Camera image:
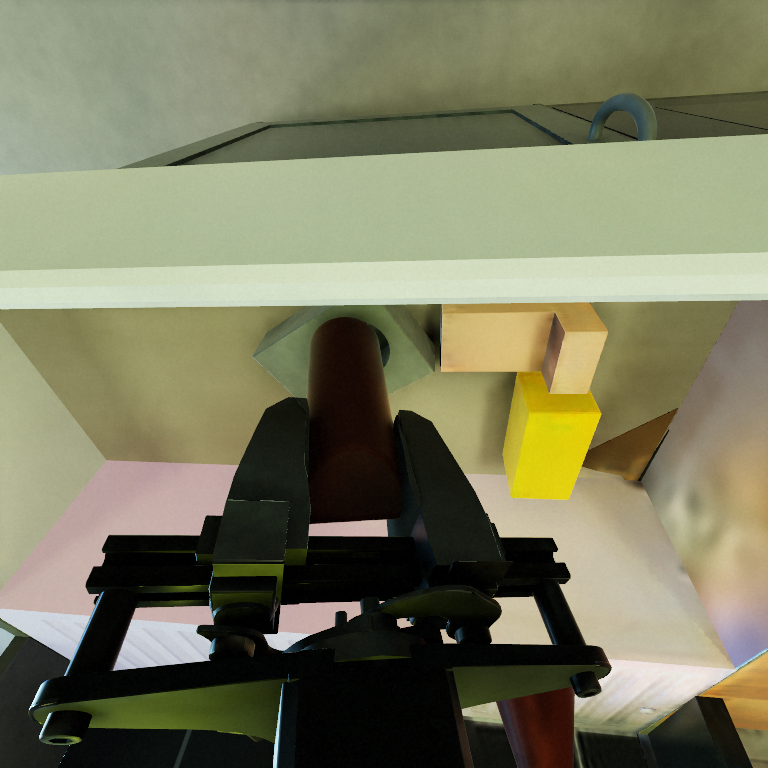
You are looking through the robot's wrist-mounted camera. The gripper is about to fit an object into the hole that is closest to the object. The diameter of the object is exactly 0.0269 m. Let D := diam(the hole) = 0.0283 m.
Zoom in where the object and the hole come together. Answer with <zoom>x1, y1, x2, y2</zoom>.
<zoom>160, 240, 490, 570</zoom>
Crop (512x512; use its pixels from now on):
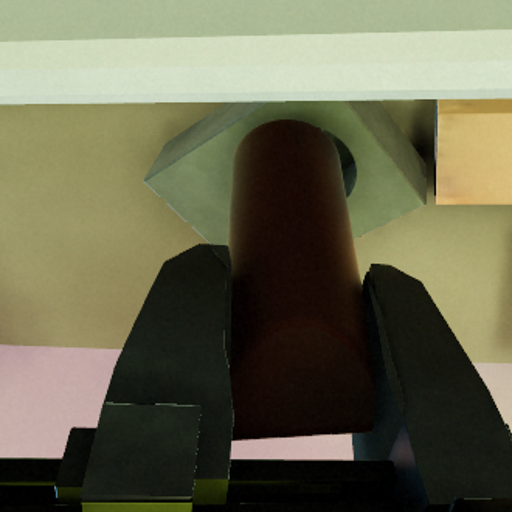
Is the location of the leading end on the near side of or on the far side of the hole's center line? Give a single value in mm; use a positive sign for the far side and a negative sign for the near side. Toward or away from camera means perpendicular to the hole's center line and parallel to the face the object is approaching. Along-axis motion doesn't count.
-4.8
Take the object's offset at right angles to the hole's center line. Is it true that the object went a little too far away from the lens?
No
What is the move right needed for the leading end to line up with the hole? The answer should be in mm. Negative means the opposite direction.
4.7
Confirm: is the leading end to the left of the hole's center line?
yes
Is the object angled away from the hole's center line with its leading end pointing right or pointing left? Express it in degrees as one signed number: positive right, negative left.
-11
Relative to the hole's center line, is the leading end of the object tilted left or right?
left
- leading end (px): (286, 164)
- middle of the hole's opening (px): (303, 171)
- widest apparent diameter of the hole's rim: 107 px
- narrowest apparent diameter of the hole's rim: 86 px
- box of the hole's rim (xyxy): [251, 124, 356, 213]
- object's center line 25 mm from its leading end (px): (290, 228)
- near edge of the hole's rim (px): (316, 127)
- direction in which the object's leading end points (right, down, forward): [-0.11, -0.64, 0.76]
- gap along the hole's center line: 6.0 mm
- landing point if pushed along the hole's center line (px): (290, 151)
